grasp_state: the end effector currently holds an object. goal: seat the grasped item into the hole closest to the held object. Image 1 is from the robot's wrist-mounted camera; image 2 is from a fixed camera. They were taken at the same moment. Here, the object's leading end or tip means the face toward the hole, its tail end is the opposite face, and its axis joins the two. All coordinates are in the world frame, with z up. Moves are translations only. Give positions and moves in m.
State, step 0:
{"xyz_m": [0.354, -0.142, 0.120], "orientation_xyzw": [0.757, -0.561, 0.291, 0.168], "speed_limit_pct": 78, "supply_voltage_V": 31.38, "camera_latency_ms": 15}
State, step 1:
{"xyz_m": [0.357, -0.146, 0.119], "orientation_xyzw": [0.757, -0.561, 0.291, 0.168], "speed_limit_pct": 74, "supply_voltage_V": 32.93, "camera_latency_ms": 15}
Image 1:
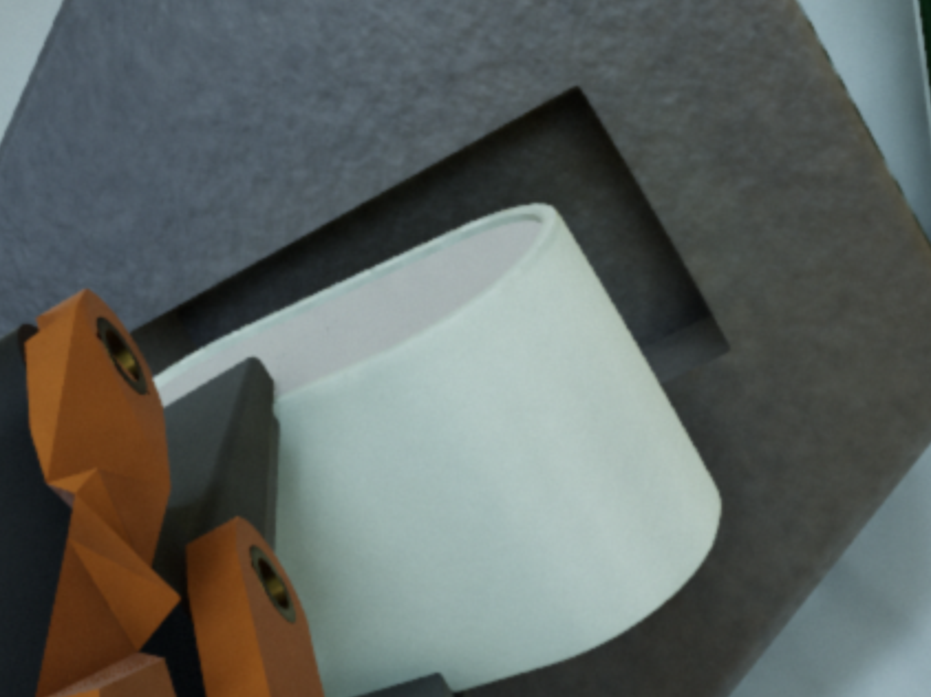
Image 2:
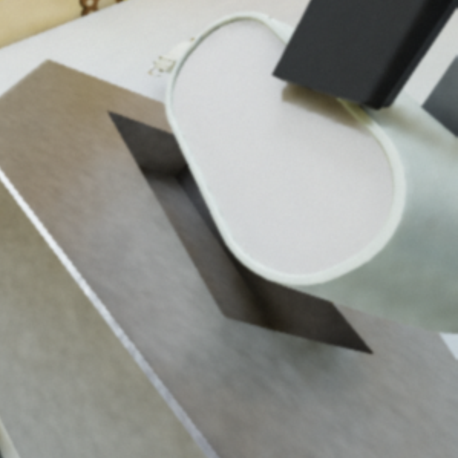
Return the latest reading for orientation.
[0.757, -0.561, 0.291, 0.168]
